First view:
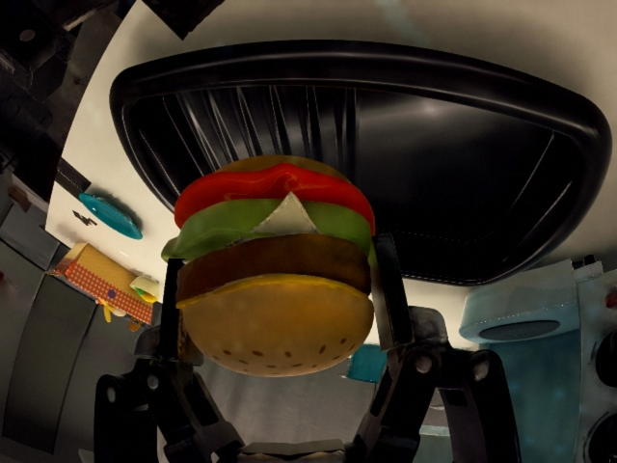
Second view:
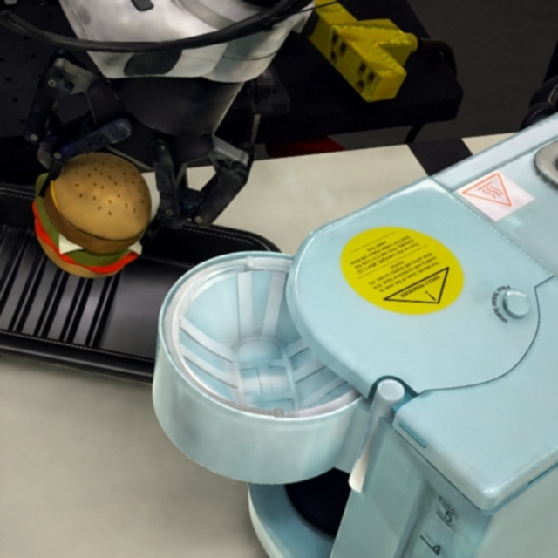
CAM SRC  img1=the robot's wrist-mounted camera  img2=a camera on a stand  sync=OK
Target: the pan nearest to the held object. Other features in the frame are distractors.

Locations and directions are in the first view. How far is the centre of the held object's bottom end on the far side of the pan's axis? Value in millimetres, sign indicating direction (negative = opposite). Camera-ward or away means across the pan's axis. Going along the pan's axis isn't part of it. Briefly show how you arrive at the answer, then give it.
The first view: leading end at (276, 211), pan at (336, 205)
The second view: leading end at (81, 237), pan at (105, 277)
Let g be the gap along the axis, d the offset away from the first view's camera, and s the offset to the right in the first view
s ≈ -24.6 mm
In the first view it looks 8.1 mm out along the axis: 0.8 g + 0.59 d + 0.07 s = 8.1
In the second view it looks 26.2 mm out along the axis: 0.7 g - 0.64 d - 0.31 s = 26.2
Solving: g = 18.6 mm, d = -8.6 mm
=> -8.6
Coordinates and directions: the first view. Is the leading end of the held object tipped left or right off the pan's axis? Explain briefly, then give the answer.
Leading end at (276, 211)
50 mm back along its center line: (281, 334)
If it were straight, that would be at (235, 328)
The difference has a component of 45.6 px right
At about 2.89 px/mm, that's 45.6 / 2.89 = 15.8 mm
Its tail end leans asin(15.8 / 50) = 18° that way, so its leading end points left
=> left
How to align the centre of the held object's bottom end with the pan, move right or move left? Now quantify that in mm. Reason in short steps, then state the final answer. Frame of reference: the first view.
Leading end at (276, 211), pan at (336, 205)
Gap along the axis ≈ 18.5 mm
Pushed straight in, it lands at (289, 179)
Its miss has a component of 52.9 px left
Scale that way ≈ 2.15 px/mm
Offset = 52.9 / 2.15 = 24.6 mm
=> 24.6 mm right
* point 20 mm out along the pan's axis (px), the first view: (327, 241)
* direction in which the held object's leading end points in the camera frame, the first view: [-0.08, -0.88, 0.47]
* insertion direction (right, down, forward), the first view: [0.24, -0.83, 0.50]
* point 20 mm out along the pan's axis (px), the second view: (107, 256)
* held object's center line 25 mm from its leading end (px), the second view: (93, 215)
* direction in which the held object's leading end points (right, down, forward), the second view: [-0.42, 0.55, 0.72]
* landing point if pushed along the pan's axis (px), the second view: (80, 256)
